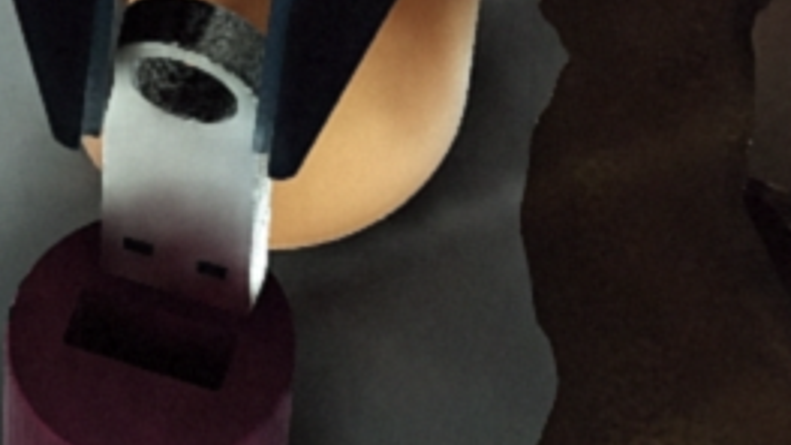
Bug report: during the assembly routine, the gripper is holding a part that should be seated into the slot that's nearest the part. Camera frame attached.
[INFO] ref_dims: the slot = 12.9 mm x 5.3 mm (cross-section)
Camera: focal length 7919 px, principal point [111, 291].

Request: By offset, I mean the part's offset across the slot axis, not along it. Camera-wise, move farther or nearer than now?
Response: Nearer
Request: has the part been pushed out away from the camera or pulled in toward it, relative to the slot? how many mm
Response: pushed out away from the camera, 5.2 mm
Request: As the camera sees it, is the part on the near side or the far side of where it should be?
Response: the far side
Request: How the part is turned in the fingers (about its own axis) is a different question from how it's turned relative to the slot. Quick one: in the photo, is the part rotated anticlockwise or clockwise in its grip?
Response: It's rotated clockwise in its grip.
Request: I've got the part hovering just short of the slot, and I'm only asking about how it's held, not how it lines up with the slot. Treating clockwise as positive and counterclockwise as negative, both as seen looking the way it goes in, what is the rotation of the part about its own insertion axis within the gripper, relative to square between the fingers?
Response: 9°
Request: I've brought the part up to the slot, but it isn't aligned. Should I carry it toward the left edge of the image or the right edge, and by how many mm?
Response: The left edge, 2.1 mm
